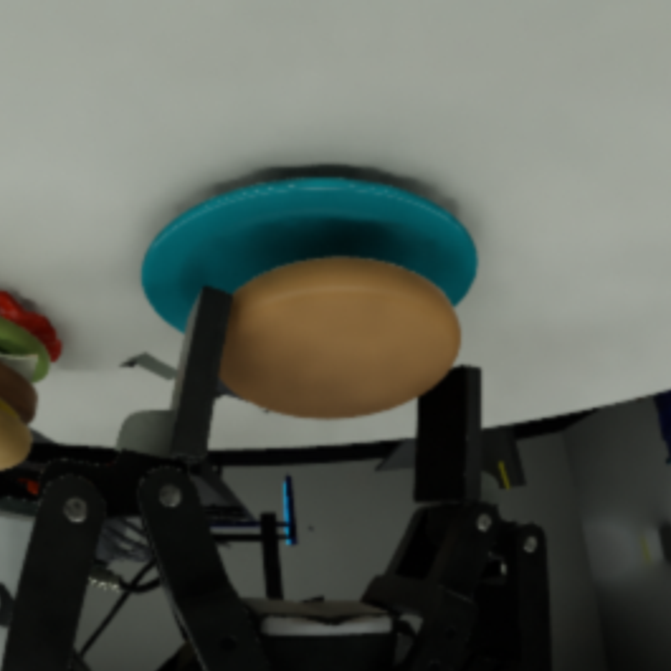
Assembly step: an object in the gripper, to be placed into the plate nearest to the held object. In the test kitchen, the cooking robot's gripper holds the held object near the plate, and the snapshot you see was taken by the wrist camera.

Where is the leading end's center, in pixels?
(334, 336)
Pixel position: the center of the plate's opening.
(310, 296)
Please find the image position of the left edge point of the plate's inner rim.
(162, 305)
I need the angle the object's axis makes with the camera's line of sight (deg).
55
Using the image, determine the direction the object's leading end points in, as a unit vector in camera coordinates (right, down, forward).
[-0.10, -0.68, 0.72]
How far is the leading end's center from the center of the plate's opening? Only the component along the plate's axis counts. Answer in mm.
16.9 mm
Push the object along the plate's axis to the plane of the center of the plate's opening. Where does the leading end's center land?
(329, 282)
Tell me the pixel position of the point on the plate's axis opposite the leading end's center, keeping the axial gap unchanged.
(313, 348)
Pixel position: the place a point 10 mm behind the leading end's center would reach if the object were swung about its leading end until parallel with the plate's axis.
(338, 371)
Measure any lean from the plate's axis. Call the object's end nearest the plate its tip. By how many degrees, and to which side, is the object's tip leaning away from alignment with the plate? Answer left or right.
2 degrees, right
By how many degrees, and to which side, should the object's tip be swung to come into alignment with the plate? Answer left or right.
2 degrees, left
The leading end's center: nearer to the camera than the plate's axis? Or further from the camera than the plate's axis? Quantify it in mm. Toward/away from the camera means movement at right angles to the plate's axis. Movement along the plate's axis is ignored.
7.2 mm nearer
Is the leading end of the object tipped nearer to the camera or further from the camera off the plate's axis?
Further
